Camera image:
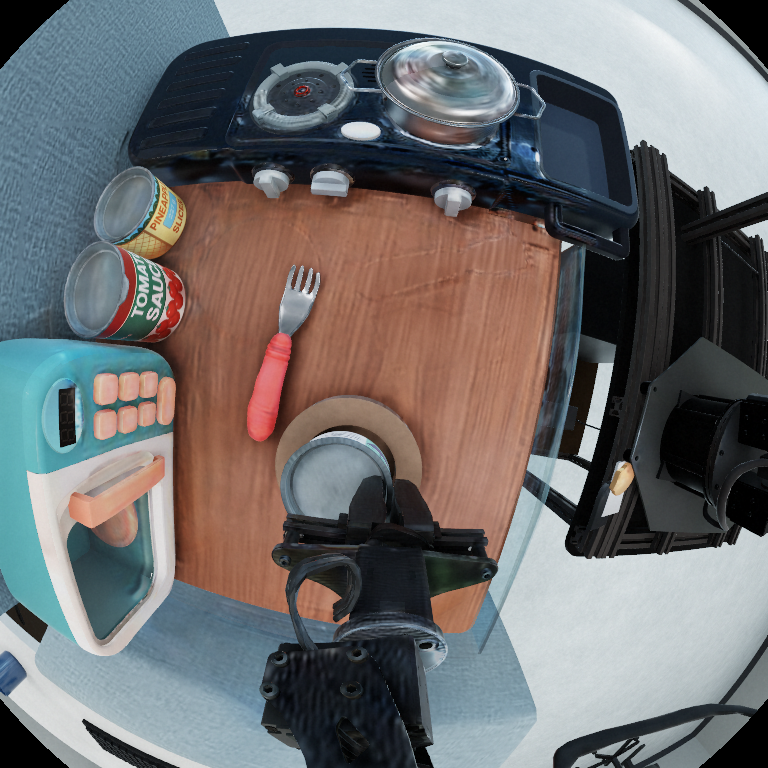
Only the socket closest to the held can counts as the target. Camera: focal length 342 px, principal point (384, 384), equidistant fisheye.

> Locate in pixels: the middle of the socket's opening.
(347, 472)
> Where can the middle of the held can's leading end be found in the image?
(341, 478)
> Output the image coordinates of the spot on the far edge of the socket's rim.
(336, 514)
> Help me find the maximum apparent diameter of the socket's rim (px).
97
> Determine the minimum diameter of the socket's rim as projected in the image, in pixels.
90
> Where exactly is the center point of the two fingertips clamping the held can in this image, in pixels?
(387, 492)
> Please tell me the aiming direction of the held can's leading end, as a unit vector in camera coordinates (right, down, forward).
[-0.01, -0.01, 1.00]
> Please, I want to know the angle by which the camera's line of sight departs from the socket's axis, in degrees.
19
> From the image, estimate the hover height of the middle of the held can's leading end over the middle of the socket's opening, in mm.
15
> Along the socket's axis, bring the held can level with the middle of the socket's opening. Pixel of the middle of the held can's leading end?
(343, 471)
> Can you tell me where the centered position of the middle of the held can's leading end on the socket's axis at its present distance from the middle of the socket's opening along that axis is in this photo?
(345, 479)
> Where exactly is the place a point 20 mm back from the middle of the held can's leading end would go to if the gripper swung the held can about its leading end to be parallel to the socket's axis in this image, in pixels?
(338, 489)
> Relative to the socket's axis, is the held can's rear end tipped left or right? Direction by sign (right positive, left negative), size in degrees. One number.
-2
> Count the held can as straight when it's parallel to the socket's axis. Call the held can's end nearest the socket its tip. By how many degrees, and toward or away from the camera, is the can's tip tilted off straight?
3 degrees, away from the camera.
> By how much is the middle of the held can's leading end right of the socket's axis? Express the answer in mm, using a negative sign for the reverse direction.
-3
